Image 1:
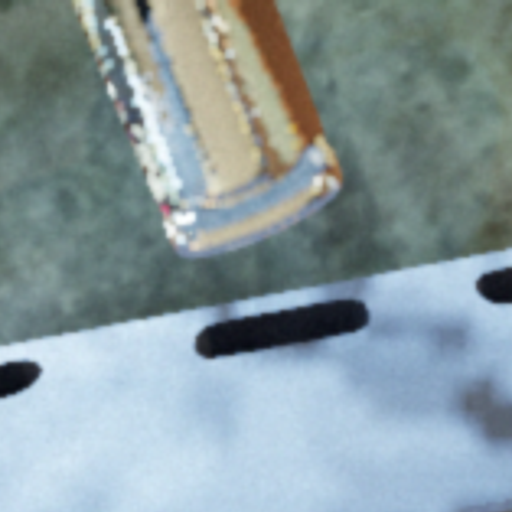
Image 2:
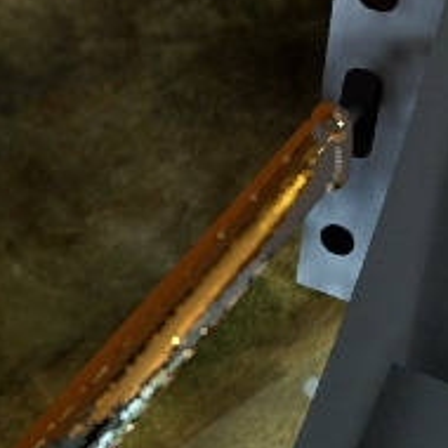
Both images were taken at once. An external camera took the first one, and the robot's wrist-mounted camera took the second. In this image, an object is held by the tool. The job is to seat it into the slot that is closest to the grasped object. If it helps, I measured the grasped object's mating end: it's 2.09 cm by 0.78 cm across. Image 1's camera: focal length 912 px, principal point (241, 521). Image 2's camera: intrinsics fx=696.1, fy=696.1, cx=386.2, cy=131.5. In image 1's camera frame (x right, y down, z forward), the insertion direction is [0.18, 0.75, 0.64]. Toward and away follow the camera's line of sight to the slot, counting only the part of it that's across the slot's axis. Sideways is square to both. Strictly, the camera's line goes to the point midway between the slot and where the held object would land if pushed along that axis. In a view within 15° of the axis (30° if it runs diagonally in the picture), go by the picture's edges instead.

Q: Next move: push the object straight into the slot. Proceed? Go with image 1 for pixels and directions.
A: No. Swing the object's tail end 12° right and 6° to the near side, pivoting on its leading end. Roll it 2° clockwise, as seen from its tail end. Then slide it straight in.
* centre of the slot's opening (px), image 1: (280, 327)
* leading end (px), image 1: (266, 233)
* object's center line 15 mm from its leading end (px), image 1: (214, 104)
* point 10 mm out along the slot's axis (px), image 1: (268, 252)
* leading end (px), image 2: (339, 137)
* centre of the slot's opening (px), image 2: (357, 114)
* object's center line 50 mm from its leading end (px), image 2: (188, 313)
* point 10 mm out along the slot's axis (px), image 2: (342, 132)
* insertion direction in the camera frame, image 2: [0.30, -0.41, 0.86]
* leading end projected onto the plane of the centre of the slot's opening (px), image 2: (359, 113)
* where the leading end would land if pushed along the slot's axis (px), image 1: (282, 328)
